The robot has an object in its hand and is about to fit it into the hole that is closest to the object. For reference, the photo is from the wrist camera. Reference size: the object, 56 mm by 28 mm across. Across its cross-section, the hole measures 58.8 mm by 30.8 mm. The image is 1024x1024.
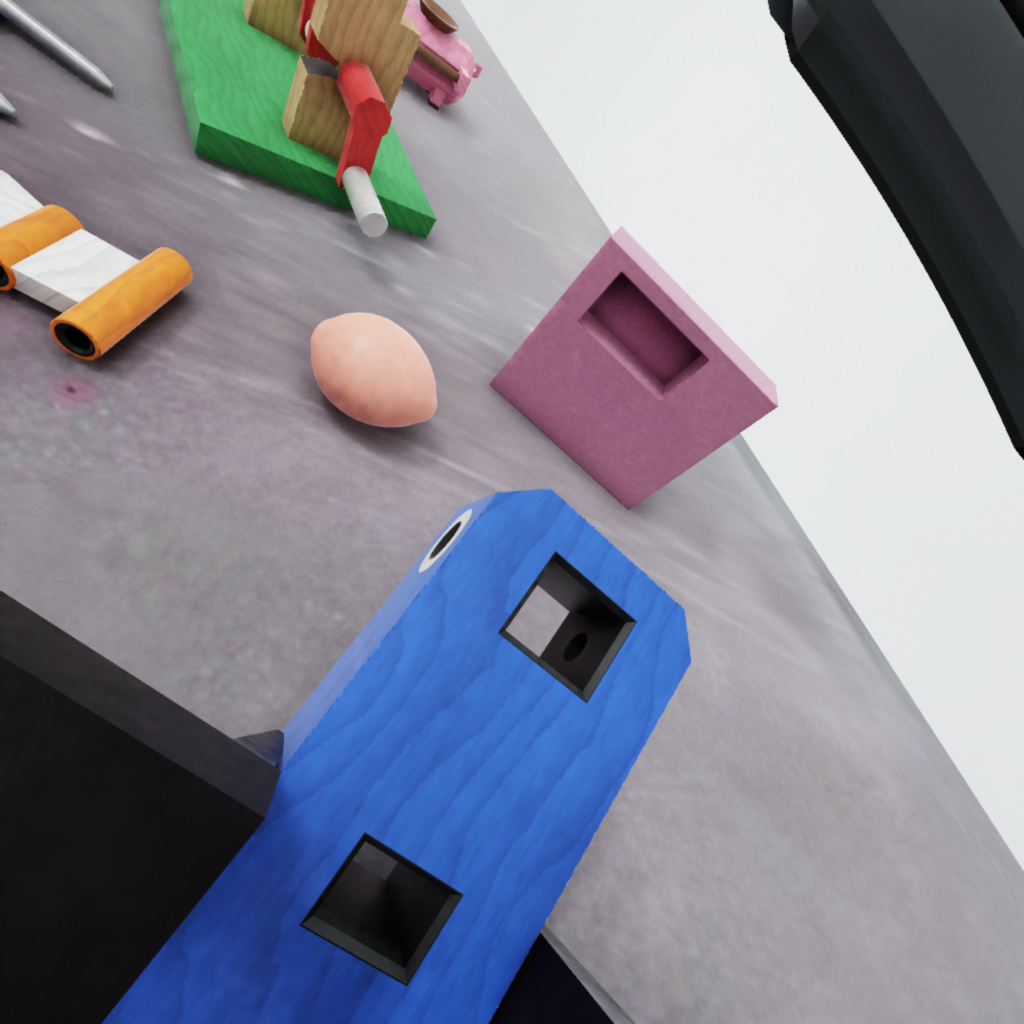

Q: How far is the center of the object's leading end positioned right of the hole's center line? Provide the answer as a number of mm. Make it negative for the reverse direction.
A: 8.6
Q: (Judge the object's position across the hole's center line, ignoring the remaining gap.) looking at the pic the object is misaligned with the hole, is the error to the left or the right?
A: to the right
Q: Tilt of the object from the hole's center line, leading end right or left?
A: Right
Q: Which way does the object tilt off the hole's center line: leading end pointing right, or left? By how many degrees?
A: 12.4° right
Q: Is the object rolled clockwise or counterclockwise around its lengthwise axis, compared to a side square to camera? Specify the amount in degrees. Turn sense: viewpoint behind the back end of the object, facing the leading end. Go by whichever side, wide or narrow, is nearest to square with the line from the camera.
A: 22.8° clockwise
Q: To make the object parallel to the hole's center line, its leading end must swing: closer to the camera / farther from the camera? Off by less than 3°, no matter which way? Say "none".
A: Farther
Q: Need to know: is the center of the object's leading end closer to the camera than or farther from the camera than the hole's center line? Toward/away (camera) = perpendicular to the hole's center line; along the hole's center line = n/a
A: Closer
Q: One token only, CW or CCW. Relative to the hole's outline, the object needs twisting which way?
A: CCW
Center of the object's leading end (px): x=588, y=552
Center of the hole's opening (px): x=642, y=340
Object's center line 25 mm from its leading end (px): x=526, y=642
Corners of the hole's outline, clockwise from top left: x=621, y=271, x=709, y=360, x=660, y=401, x=577, y=321
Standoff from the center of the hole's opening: 165.4 mm
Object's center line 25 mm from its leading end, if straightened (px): x=559, y=633
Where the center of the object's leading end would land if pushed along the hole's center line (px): x=666, y=327
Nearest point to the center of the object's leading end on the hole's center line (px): x=543, y=565
